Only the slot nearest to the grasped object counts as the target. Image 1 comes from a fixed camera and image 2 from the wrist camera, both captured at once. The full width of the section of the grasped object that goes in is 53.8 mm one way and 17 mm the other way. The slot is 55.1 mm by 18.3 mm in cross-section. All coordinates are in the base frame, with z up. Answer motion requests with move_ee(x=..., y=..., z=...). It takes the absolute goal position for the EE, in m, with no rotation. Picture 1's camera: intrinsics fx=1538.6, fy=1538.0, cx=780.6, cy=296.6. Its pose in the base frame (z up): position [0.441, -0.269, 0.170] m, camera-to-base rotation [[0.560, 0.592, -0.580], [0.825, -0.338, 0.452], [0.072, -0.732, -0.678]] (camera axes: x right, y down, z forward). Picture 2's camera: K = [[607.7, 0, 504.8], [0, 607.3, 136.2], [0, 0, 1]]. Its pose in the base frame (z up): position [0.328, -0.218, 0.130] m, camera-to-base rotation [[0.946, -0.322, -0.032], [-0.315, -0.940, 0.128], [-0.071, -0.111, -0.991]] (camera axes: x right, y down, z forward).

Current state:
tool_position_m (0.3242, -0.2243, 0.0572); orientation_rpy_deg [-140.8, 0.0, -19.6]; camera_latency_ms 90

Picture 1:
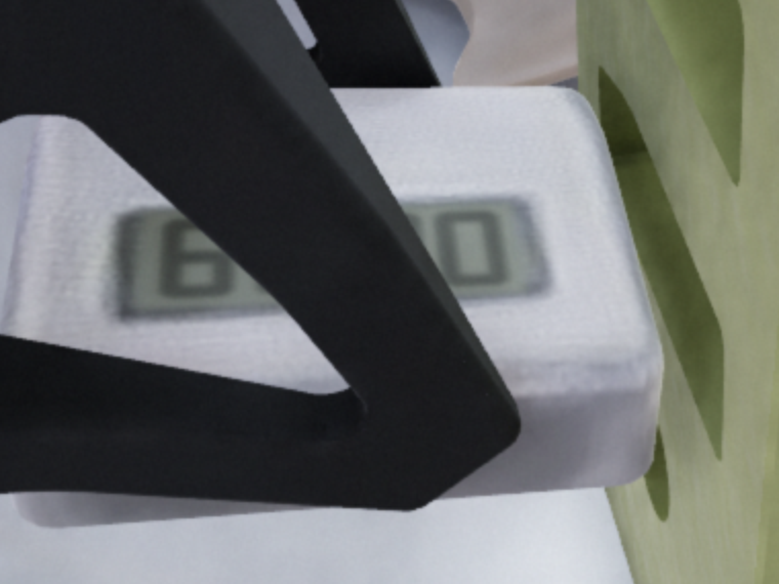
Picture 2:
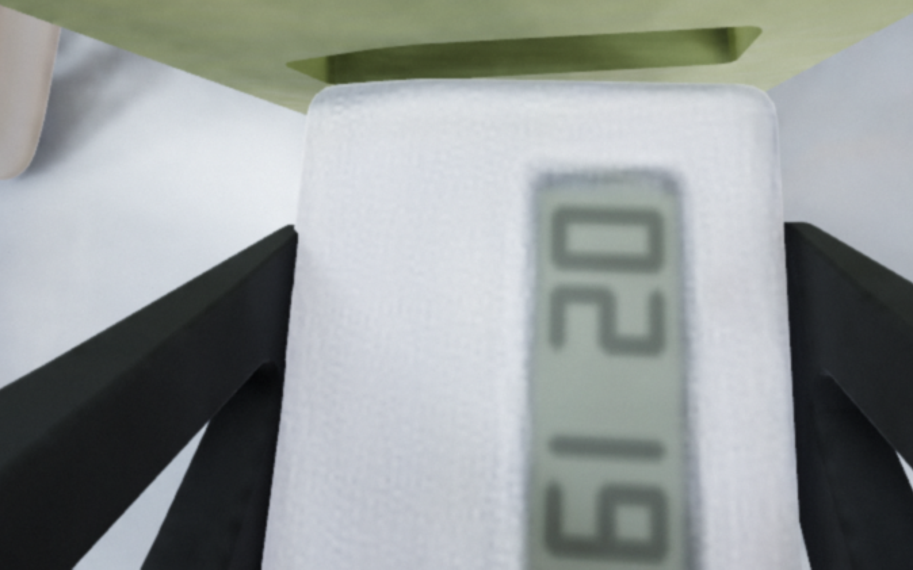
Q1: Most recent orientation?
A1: [-140.8, 0.0, -19.6]
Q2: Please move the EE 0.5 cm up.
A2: move_ee(x=0.3242, y=-0.2243, z=0.0622)
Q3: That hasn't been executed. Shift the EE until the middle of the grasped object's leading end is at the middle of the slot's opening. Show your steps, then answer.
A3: Now at (0.3242, -0.2243, 0.0572)
Move by (-0.0006, 0.0047, 0.0005)
x: 0.3242 - 0.0006 = 0.3236
y: -0.2243 + 0.0047 = -0.2196
z: 0.0572 + 0.0005 = 0.0577
Final answer: move_ee(x=0.3236, y=-0.2196, z=0.0577)
